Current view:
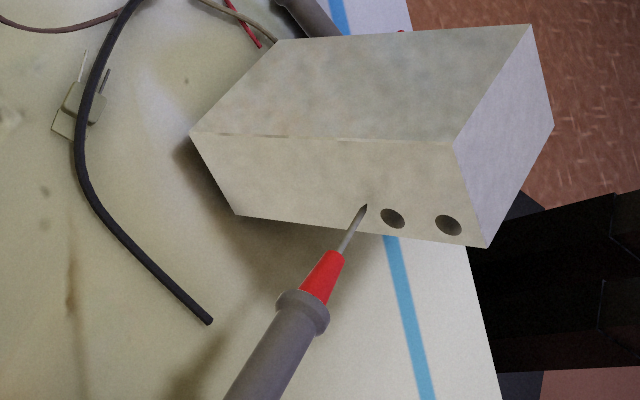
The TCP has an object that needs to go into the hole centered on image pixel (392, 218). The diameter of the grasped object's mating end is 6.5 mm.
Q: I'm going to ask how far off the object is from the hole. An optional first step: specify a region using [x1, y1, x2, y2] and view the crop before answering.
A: [300, 150, 430, 280]
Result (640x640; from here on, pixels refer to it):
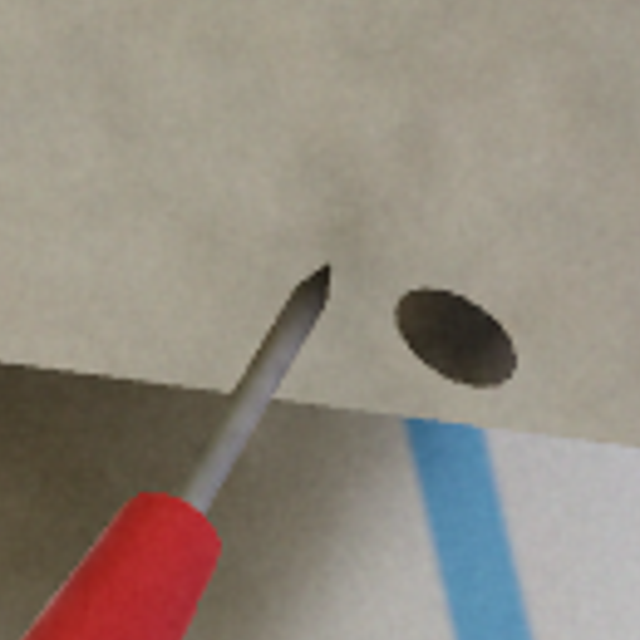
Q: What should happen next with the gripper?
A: Swing the object's tail end 3° left and 8° away from the camera, pivoting on its leading end. Shift the object 8 mm right. Then guide it straight in.
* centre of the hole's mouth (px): (455, 338)
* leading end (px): (331, 261)
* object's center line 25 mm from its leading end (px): (148, 568)
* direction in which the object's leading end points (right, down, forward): [0.42, -0.63, 0.66]
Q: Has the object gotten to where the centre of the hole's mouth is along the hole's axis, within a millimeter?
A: yes
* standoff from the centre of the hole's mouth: 0 mm
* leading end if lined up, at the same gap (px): (454, 339)
